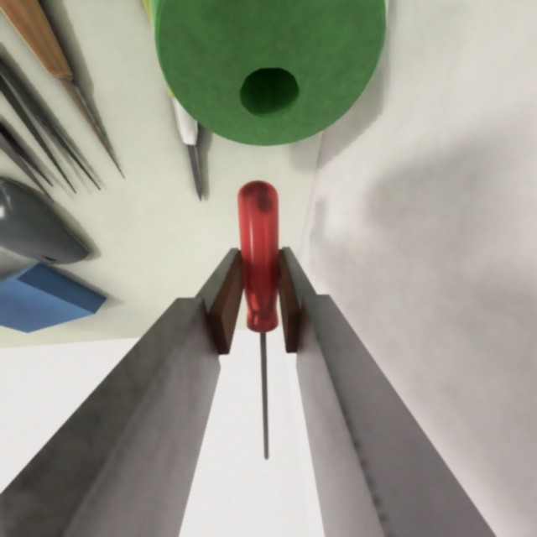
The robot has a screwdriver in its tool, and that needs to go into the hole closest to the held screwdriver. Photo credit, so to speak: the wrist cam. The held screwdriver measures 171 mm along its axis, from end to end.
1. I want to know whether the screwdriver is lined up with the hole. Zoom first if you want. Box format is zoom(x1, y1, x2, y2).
zoom(80, 0, 400, 320)
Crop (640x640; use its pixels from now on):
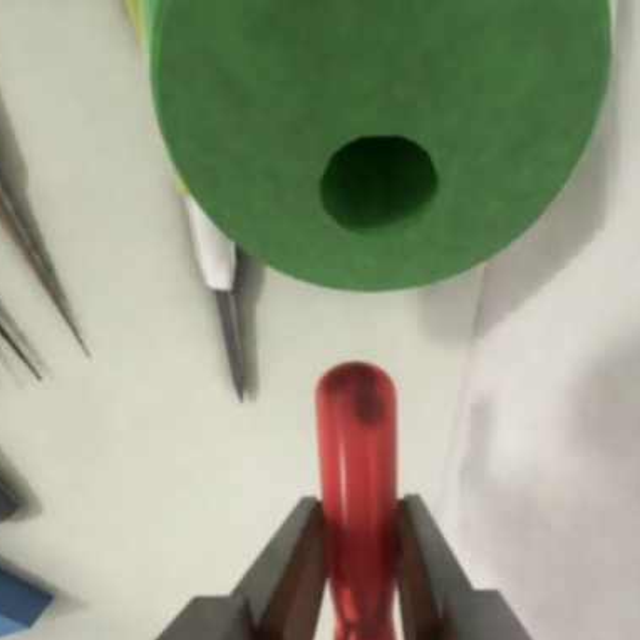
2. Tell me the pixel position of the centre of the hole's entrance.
(378, 194)
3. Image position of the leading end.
(355, 364)
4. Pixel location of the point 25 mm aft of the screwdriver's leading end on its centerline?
(358, 483)
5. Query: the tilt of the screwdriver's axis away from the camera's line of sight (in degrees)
75 deg
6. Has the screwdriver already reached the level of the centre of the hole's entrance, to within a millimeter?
No
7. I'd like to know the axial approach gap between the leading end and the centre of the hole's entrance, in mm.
26.1 mm
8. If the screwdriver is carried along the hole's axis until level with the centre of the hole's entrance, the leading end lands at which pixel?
(348, 215)
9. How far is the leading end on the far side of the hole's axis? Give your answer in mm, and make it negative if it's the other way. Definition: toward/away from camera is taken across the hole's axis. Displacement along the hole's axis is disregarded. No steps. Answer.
4.8
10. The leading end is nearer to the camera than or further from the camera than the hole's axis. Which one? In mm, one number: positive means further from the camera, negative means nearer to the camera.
4.8
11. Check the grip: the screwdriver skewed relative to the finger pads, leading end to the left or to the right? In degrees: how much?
0 deg
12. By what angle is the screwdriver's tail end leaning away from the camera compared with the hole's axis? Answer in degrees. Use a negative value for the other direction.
0
